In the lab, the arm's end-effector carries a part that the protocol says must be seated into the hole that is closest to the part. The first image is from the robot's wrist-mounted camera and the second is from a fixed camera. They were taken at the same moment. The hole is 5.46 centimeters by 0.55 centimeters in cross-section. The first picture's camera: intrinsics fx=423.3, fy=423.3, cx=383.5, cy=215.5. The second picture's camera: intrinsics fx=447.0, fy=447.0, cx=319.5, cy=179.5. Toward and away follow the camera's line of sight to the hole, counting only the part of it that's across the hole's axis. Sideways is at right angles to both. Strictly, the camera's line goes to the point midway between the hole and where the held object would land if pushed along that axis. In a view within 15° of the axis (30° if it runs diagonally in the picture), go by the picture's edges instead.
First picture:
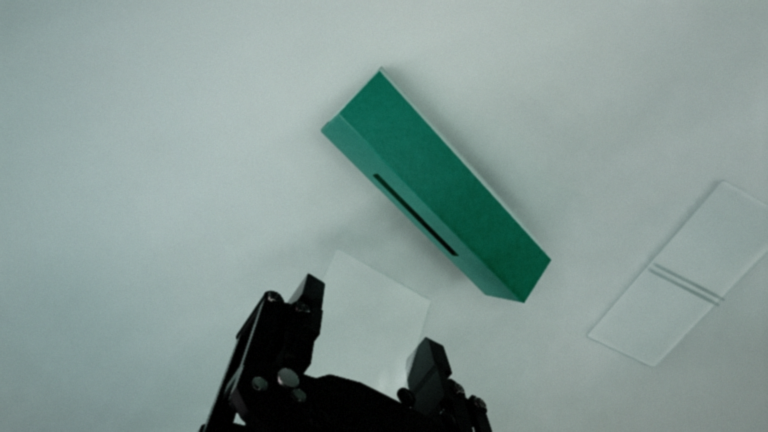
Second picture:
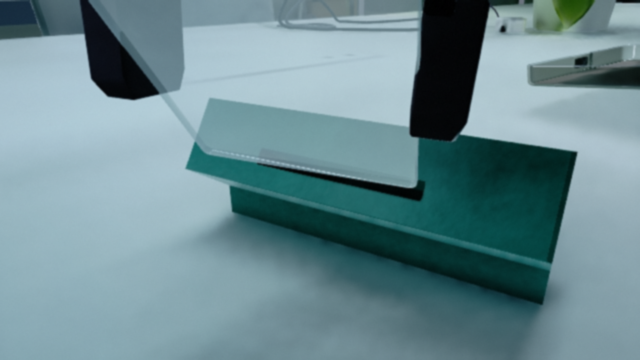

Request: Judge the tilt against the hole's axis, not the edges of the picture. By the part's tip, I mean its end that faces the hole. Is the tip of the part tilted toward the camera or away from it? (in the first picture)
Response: away
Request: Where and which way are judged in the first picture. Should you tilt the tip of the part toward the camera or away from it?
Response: toward
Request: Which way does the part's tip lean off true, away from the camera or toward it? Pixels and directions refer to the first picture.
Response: Away
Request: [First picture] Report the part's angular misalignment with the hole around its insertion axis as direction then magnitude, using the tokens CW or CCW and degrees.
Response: CCW 7
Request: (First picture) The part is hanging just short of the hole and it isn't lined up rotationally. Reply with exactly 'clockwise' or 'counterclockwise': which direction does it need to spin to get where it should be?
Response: clockwise
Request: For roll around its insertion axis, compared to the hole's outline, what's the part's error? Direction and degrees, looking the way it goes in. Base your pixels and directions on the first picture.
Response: Counterclockwise 7°
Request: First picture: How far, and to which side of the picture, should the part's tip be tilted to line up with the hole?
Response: 15° to the right
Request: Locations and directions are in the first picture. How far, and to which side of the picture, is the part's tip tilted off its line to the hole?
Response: 15° to the left
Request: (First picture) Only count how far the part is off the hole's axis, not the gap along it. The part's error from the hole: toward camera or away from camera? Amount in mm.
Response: Away from camera, 7 mm.
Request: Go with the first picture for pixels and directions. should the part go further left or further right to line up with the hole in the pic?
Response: further left
